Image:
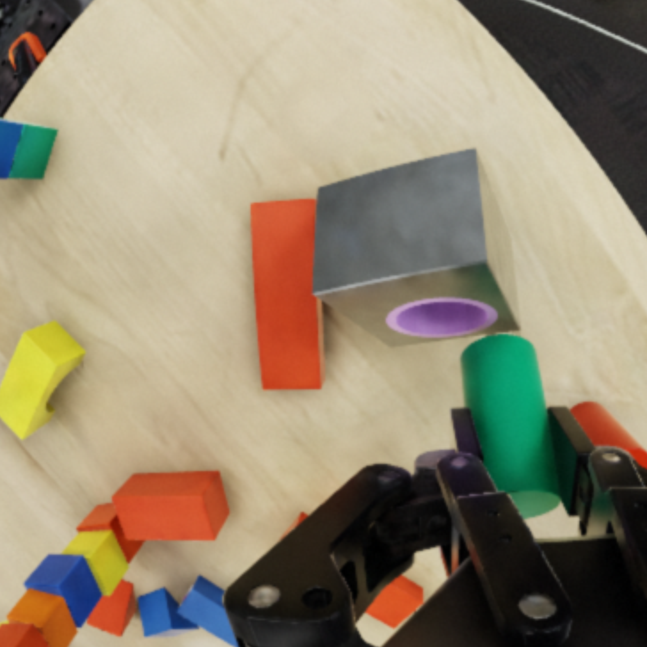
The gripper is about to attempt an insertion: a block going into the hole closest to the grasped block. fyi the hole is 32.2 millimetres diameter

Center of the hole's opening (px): x=441, y=319
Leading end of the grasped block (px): x=498, y=357
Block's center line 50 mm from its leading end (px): x=513, y=480
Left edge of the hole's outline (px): x=396, y=322
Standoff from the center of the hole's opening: 9 mm
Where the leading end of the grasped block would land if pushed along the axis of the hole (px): x=496, y=334
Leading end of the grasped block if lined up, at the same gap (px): x=443, y=345
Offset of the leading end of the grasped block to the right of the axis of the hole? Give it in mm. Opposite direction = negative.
19
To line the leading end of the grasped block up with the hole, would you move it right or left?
Left
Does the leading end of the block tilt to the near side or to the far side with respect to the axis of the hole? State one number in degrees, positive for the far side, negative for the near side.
20
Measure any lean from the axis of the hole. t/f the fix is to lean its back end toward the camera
false
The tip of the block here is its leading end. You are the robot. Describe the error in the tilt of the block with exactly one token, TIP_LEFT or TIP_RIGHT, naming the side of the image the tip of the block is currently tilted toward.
TIP_LEFT
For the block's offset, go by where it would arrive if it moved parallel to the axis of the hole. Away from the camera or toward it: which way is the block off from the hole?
away
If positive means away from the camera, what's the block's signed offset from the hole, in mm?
+20 mm
